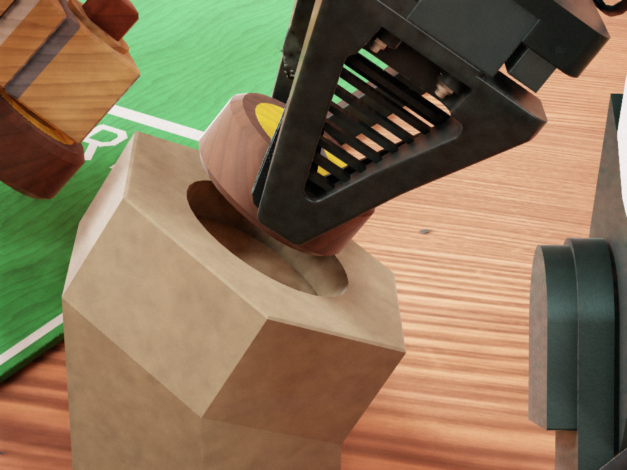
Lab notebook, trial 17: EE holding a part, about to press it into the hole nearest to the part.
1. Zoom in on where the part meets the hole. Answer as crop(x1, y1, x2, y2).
crop(80, 40, 430, 390)
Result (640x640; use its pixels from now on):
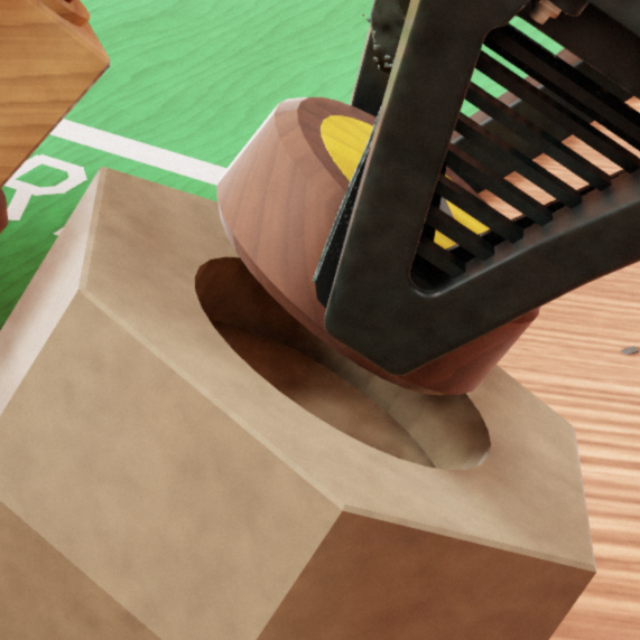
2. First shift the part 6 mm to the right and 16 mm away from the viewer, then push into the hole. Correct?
Not yet. That move goes the wrong way. Tilt the part's rear end 6° to the left, pivoting on its leading end. Shift the part 6 mm to the right and 16 mm toward the viewer. Then slide it straight in.
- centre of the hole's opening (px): (344, 361)
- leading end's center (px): (340, 292)
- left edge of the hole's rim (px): (199, 266)
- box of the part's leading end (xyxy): [212, 186, 465, 401]
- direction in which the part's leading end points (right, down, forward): [-0.61, 0.73, 0.32]
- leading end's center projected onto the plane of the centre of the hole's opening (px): (329, 309)
